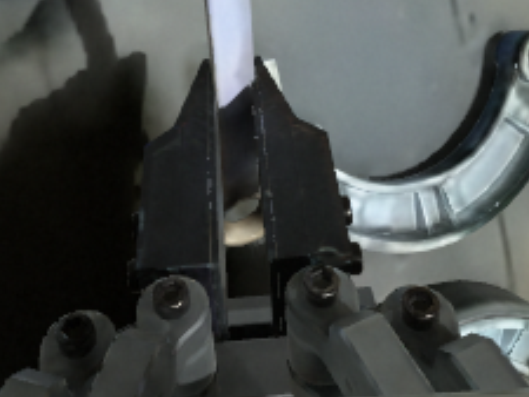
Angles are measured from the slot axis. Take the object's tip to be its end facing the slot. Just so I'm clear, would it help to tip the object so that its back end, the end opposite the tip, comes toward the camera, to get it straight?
No

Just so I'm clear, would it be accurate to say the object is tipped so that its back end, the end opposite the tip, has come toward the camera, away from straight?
Yes

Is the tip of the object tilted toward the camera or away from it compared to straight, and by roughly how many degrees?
Away from the camera, 9°

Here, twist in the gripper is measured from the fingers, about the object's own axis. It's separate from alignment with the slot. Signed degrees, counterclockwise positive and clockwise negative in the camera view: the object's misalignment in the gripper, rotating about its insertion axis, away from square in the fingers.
19°

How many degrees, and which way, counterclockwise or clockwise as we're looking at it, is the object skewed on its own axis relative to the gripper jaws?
19 degrees counterclockwise

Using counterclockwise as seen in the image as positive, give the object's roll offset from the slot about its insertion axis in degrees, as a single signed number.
18

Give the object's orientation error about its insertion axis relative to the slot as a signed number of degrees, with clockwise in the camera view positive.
-18°

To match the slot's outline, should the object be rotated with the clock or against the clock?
with

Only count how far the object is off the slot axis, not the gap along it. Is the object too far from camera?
Yes

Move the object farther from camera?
No
